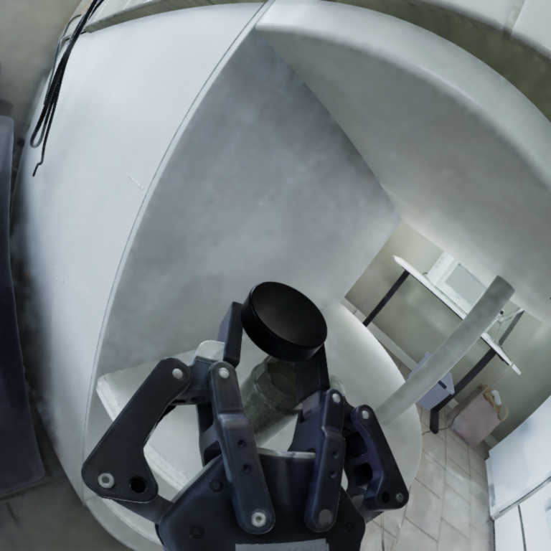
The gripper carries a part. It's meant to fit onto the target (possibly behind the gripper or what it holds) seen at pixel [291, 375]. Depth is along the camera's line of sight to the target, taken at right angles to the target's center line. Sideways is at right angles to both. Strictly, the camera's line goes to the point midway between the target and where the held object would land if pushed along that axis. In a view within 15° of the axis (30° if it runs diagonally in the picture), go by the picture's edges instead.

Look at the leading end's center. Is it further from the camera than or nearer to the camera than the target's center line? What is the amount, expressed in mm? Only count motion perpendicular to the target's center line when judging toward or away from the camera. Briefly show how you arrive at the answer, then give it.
Leading end at (279, 326), target at (291, 375)
Gap along the axis ≈ 30.7 mm
Pushed straight on, it lands at (251, 363)
Its miss has a component of 16.0 px nearer to the camera
Scale that way ≈ 0.98 px/mm
Offset = 16.0 / 0.98 = 16.3 mm
So: 16.3 mm nearer

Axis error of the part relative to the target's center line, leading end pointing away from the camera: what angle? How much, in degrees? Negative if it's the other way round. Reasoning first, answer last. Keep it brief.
Leading end at (279, 326)
10 mm back along its center line: (289, 314)
If it were straight, that would be at (290, 312)
The difference has a component of 1.4 px nearer to the camera
At about 0.84 px/mm, that's 1.4 / 0.84 = 1.7 mm
Its top leans asin(1.7 / 10) = 10° that way, so its leading end points further from the camera
So: 10

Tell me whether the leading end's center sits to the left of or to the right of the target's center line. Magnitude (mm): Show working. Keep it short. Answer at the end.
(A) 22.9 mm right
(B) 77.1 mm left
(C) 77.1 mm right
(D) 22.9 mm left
Leading end at (279, 326), target at (291, 375)
Gap along the axis ≈ 30.7 mm
Pushed straight on, it lands at (251, 363)
Its miss has a component of 38.2 px to the left
Scale that way ≈ 1.67 px/mm
Offset = 38.2 / 1.67 = 22.9 mm
So: D
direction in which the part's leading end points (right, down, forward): [-0.46, 0.74, 0.49]
